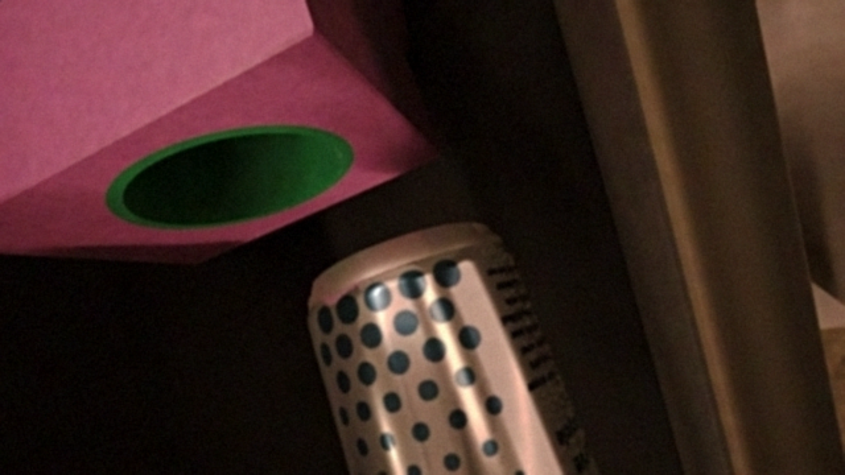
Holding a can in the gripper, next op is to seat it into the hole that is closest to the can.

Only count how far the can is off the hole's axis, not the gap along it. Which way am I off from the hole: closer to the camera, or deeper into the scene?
Closer to the camera.
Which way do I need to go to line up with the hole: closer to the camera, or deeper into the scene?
Deeper into the scene.
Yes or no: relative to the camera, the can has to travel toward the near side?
No
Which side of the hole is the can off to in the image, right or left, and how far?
Right, 33.6 mm
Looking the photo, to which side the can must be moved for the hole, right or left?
Left
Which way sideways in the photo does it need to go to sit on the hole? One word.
left
